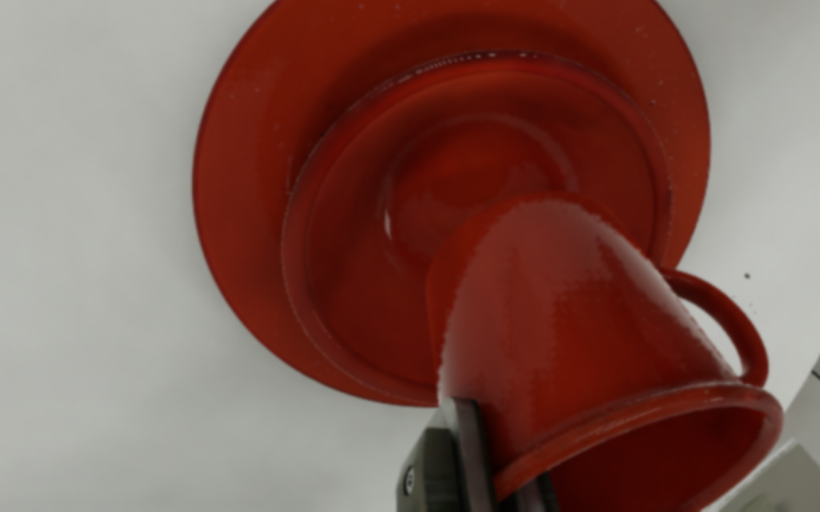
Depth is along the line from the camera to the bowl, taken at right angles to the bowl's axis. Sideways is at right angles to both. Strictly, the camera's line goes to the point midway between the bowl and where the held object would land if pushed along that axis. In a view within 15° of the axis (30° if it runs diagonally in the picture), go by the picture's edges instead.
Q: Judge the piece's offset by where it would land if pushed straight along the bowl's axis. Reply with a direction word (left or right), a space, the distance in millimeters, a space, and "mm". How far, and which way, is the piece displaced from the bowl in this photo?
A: right 6 mm
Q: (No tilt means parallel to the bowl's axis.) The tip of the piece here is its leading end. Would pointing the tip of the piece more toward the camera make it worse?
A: Yes
